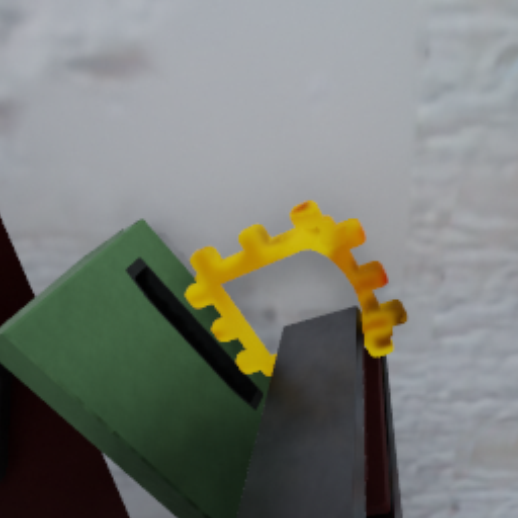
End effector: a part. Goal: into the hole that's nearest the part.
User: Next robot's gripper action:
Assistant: Tilt the part's rear end 5° toward the bottom of the picture and 18° to the near side, pivoting on its leading end. Then guide it straight in.

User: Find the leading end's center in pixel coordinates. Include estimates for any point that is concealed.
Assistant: (216, 333)

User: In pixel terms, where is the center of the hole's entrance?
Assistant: (199, 338)

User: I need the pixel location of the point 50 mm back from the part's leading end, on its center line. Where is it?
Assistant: (370, 275)

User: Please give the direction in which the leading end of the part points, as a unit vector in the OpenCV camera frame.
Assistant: [-0.89, 0.40, 0.23]

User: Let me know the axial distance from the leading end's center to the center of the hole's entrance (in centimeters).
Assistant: 0.9 cm

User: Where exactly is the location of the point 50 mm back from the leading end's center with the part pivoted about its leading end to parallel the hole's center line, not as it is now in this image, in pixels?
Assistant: (353, 295)

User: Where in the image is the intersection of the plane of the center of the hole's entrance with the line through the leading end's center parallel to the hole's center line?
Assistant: (198, 338)

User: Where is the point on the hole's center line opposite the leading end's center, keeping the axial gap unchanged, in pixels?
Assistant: (217, 334)
